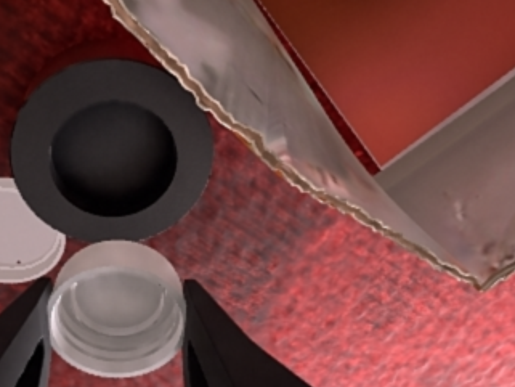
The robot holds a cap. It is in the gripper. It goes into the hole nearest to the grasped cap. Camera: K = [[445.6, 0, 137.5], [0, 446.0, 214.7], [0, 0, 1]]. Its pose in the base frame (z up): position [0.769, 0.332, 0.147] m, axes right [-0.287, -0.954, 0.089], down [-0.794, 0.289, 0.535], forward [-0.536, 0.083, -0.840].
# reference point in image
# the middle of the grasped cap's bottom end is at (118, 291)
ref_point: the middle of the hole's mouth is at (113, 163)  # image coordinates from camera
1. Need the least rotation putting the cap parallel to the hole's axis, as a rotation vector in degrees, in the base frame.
[3, -6, 0]
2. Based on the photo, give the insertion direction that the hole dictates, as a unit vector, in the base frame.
[0.00, 0.00, -1.00]
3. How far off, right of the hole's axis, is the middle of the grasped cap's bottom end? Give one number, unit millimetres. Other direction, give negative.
-1.8
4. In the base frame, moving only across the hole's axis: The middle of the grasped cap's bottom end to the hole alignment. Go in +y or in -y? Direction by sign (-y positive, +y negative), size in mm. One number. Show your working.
Move right ≈ 1.8 mm, along [-0.24, -0.97, 0.00]
Move away from the camera ≈ -22.3 mm, along [-0.97, 0.24, 0.00]
y: 1.8 × -0.97 + -22.3 × 0.24 = -7.1 mm
Final answer: 7.1
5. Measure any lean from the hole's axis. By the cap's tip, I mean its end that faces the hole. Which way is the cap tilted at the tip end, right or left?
Right
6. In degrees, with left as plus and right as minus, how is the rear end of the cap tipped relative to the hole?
+4°
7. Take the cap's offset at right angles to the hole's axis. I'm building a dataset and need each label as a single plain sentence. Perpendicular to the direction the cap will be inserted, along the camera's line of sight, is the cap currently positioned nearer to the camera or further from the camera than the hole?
It is positioned further from the camera.
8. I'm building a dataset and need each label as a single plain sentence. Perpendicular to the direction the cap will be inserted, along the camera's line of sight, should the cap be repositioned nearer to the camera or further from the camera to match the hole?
It should be repositioned nearer to the camera.
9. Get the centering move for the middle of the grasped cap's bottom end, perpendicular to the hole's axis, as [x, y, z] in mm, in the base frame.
[21.2, -7.2, 0.0]
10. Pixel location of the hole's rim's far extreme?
(118, 217)
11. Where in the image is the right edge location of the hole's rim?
(177, 158)
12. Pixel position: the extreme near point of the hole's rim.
(108, 100)
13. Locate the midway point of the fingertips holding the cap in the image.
(118, 297)
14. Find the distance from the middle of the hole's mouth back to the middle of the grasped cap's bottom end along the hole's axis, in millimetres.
31.7 mm
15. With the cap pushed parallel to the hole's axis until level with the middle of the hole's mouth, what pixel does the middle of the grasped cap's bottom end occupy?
(113, 225)
